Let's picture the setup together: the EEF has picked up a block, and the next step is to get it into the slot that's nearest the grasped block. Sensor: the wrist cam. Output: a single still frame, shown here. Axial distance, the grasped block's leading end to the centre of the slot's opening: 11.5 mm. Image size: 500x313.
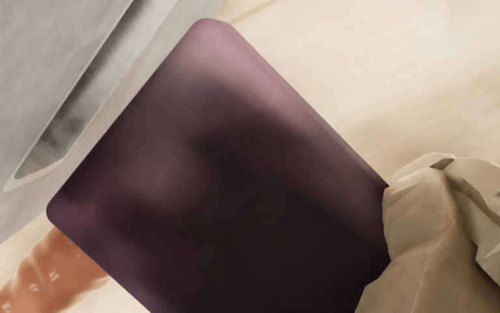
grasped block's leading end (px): (129, 115)
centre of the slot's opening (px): (104, 75)
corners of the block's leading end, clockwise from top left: (198, 10), (224, 18), (86, 182), (36, 211)
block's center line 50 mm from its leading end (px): (278, 258)
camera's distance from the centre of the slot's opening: 9.7 cm
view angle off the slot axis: 72°
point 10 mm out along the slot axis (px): (137, 102)
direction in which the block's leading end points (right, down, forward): [-0.71, -0.70, -0.08]
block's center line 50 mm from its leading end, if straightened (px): (289, 244)
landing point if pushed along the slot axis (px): (90, 84)
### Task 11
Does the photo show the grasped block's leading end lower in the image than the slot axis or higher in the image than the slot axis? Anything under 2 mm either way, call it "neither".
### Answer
lower
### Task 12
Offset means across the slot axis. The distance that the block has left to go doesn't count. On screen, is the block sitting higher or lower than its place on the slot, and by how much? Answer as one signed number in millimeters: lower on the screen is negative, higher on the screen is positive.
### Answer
-4 mm
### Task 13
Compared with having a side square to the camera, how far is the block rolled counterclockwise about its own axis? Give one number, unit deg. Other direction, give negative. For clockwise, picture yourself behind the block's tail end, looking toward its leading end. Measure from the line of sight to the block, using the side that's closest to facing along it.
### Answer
28
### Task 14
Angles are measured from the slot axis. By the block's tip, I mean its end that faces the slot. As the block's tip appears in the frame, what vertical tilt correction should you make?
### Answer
Tip tilted down
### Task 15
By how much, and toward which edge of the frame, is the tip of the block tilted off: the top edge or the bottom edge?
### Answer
5° toward the top edge
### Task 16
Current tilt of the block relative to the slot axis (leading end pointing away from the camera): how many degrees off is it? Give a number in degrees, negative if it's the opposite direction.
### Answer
1
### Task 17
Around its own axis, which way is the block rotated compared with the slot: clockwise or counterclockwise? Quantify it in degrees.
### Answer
counterclockwise, 7°
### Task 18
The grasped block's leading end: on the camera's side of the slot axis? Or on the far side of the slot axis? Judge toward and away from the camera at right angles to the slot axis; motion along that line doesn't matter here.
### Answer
camera's side
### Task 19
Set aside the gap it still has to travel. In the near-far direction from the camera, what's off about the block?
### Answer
It's too near the camera.
